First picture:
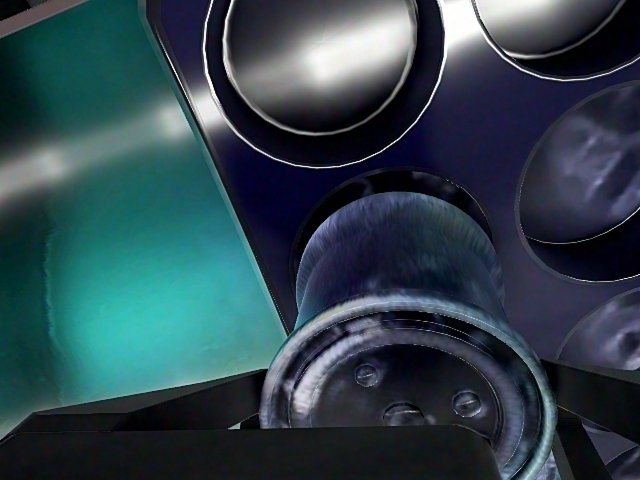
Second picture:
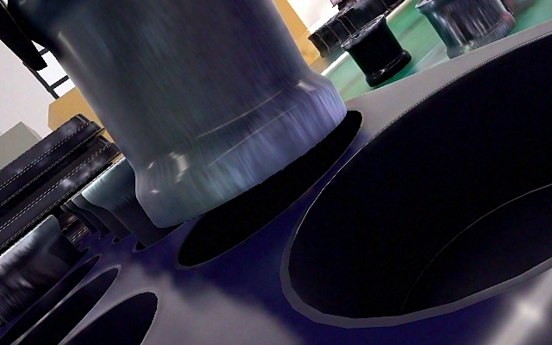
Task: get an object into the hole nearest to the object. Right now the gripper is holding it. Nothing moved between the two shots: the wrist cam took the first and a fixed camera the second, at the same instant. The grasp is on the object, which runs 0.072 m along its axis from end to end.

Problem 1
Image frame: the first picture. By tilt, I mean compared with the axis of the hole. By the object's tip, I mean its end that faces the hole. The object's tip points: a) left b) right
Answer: b
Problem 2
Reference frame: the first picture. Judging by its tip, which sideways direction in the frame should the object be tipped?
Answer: Left
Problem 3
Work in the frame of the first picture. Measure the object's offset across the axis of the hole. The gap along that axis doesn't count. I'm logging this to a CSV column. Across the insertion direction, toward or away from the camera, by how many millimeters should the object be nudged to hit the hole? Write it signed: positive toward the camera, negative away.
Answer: 3
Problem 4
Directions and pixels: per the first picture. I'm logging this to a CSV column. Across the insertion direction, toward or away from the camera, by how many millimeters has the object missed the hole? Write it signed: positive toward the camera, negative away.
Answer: -3
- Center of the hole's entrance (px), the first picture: (393,265)
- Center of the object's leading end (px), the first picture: (397,282)
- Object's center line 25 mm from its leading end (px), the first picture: (399,321)
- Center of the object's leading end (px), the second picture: (251,165)
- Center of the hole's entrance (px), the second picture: (267,183)
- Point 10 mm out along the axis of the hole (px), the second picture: (247,159)
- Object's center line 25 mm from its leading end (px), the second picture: (209,98)
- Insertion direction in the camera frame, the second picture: [0.61, 0.76, 0.22]
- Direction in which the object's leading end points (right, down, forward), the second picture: [0.51, 0.84, 0.19]
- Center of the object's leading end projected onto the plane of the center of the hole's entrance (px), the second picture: (264,182)
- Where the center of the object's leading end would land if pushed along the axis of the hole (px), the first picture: (394,273)
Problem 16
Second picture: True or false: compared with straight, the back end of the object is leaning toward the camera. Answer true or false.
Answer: false
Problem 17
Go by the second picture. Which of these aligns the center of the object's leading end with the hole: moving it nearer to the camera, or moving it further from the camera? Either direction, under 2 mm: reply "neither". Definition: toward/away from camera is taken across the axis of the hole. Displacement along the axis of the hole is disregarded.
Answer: Nearer
